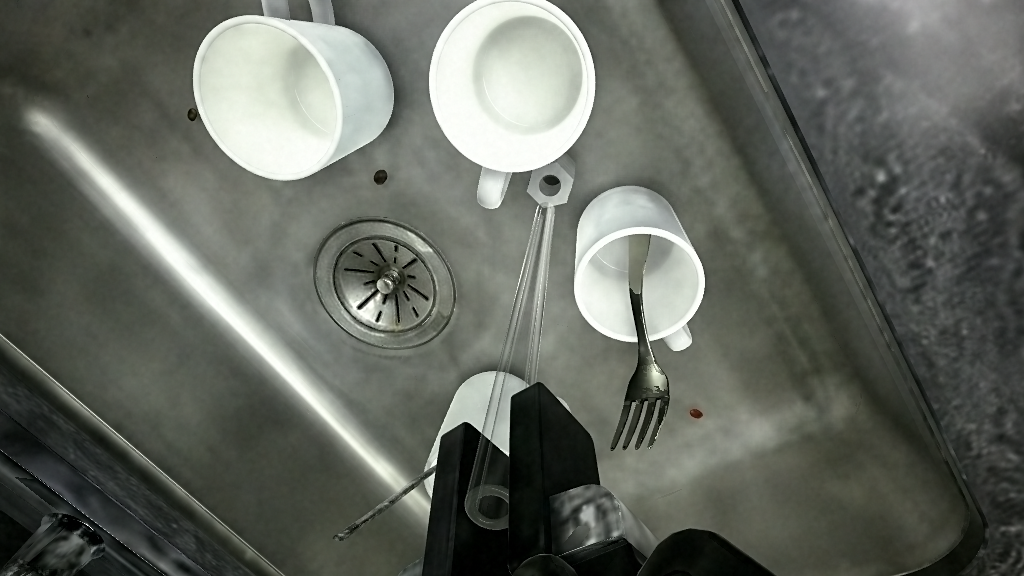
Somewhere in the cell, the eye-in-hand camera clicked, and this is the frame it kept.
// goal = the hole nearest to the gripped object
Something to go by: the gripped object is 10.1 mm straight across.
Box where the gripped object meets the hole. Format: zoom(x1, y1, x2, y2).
zoom(500, 150, 600, 250)
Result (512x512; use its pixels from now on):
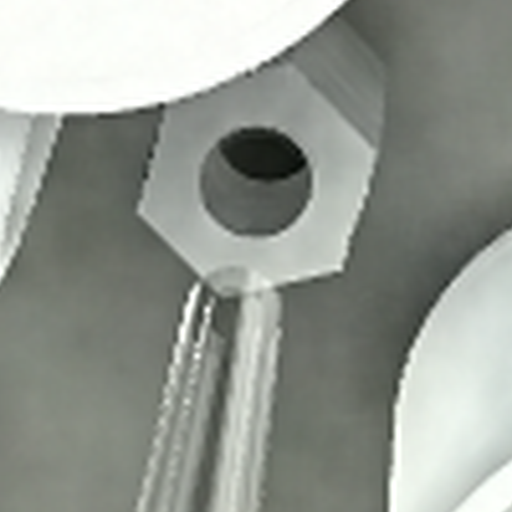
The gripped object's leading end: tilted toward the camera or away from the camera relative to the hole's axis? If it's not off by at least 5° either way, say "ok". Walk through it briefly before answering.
If it were straight, the gripped object would be seen about 18° from end-on
It's seen about 15° from end-on
Its rear end leans 18 - 15 = 3° toward the camera, so its leading end points away from the camera
Answer: ok
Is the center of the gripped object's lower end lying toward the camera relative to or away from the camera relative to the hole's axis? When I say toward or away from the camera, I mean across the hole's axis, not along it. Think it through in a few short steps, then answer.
Leading end at (234, 313), hole at (255, 183)
Gap along the axis ≈ 24.5 mm
Pushed straight in, it lands at (249, 249)
Its miss has a component of 66.2 px away from the camera
Scale that way ≈ 8.54 px/mm
Offset = 66.2 / 8.54 = 7.8 mm
Answer: Away
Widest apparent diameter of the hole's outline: 113 px
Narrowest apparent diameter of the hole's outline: 110 px
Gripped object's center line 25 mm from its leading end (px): (223, 376)
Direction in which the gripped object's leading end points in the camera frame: [0.11, -0.39, 0.92]
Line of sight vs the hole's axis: 15°
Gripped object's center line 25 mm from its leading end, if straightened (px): (216, 389)
